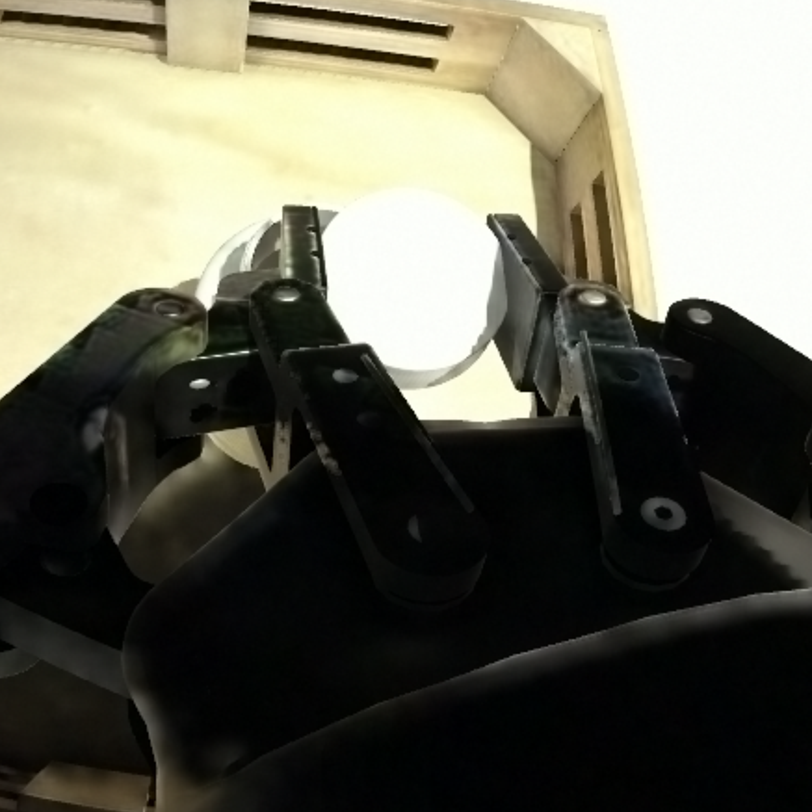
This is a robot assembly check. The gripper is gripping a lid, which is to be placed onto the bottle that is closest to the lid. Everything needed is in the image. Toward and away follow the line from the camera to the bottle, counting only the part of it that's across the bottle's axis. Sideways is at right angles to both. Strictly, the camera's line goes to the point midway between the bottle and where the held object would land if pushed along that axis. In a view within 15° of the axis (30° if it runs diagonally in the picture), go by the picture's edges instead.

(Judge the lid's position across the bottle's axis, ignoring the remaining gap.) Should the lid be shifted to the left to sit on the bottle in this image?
Yes

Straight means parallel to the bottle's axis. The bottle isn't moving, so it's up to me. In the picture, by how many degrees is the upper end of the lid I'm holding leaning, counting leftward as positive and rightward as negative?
3.5°
